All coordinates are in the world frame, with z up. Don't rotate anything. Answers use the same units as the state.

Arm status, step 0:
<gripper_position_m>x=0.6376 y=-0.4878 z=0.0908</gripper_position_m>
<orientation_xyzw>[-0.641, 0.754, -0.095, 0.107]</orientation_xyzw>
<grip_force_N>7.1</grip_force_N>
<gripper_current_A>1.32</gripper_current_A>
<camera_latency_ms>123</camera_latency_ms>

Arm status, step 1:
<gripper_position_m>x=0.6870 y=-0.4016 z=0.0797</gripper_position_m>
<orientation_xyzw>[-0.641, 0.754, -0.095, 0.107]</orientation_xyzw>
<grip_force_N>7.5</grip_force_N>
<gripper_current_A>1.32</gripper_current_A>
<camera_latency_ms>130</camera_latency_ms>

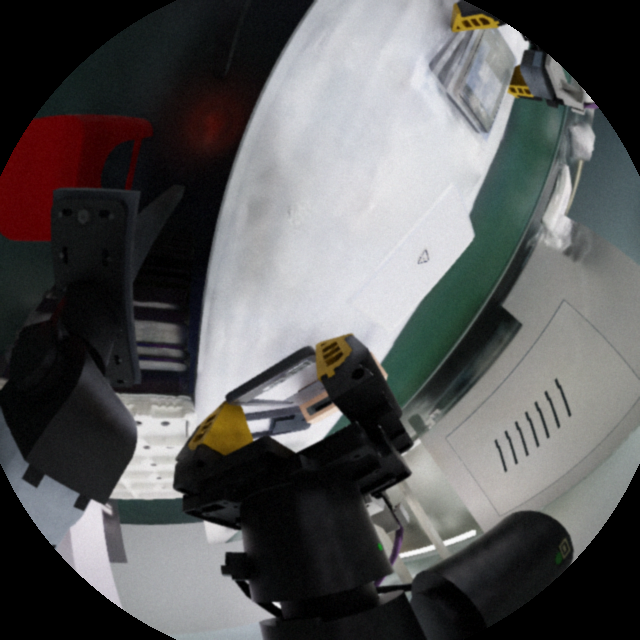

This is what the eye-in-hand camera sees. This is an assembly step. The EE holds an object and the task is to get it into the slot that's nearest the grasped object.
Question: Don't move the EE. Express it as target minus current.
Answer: x=0.0000 y=0.0000 z=0.0000

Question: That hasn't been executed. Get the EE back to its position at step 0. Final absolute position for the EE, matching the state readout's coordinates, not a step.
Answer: x=0.6376 y=-0.4878 z=0.0908
